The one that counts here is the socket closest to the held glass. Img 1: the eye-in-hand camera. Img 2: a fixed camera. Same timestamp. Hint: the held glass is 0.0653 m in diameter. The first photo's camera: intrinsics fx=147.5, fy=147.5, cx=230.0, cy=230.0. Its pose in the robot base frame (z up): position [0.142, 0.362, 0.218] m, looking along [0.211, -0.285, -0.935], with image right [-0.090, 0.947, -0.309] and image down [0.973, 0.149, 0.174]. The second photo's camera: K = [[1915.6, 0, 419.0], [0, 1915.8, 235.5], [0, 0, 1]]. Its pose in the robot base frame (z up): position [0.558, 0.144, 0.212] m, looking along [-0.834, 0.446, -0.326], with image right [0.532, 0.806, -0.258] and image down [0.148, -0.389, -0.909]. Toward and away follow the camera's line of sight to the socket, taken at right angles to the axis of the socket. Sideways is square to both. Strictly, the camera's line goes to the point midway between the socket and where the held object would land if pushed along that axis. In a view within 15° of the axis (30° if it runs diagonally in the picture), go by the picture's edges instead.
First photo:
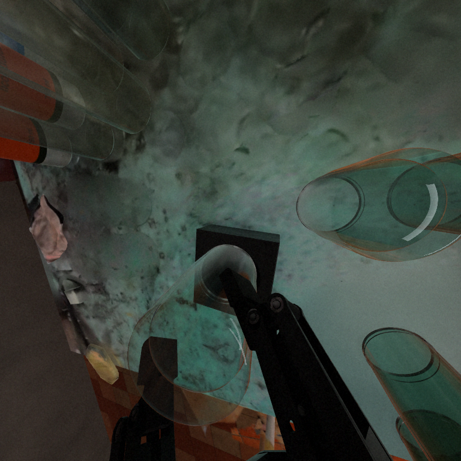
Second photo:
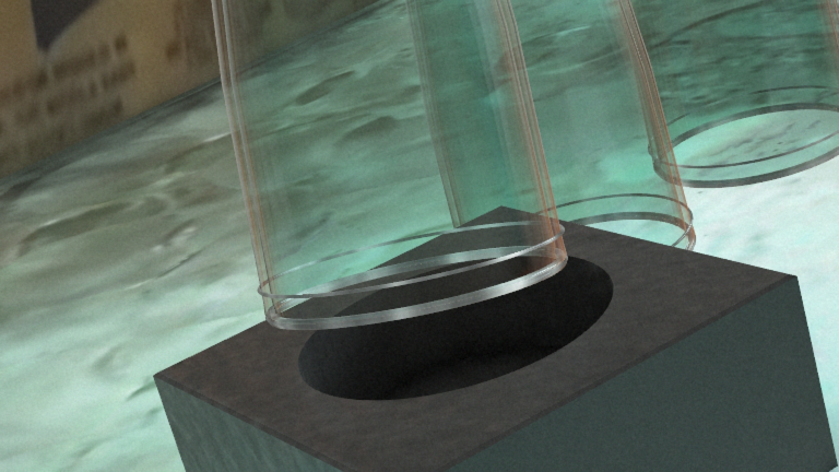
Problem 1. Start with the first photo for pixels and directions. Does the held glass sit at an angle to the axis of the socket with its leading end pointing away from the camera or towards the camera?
Away
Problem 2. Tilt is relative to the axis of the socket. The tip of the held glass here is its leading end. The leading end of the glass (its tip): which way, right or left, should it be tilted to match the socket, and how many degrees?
Right, 4.8°
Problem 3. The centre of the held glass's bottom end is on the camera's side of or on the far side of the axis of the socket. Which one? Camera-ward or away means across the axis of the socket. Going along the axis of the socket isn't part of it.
Camera's side
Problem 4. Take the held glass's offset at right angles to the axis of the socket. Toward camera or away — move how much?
4 mm away from the camera.
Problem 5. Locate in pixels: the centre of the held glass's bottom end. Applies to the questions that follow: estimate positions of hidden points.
[227, 272]
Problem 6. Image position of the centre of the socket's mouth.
[231, 275]
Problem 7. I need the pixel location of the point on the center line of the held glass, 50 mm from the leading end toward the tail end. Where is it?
[217, 293]
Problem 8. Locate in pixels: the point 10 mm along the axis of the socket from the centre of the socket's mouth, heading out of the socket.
[228, 279]
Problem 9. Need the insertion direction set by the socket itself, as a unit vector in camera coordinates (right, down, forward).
[0.31, -0.17, 0.93]
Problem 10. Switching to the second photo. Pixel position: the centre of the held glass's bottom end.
[417, 290]
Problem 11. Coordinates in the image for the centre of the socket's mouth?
[454, 322]
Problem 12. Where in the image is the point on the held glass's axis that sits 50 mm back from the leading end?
[369, 55]
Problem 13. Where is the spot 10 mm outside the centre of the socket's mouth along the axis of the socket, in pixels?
[441, 279]
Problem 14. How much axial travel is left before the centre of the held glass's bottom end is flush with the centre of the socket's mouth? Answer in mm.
7 mm
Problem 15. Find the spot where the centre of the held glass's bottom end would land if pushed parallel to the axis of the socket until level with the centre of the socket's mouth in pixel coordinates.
[426, 322]
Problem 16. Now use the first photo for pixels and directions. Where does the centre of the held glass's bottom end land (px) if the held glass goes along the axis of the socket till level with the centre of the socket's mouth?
[229, 269]
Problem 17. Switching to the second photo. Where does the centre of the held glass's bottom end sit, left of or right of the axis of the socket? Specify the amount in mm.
Left, 6 mm
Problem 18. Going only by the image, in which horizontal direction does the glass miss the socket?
Leftward
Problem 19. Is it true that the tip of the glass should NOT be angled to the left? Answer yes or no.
yes
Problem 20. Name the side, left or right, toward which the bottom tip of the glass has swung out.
left
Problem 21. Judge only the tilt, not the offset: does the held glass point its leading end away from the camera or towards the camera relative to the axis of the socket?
Towards
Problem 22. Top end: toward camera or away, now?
away
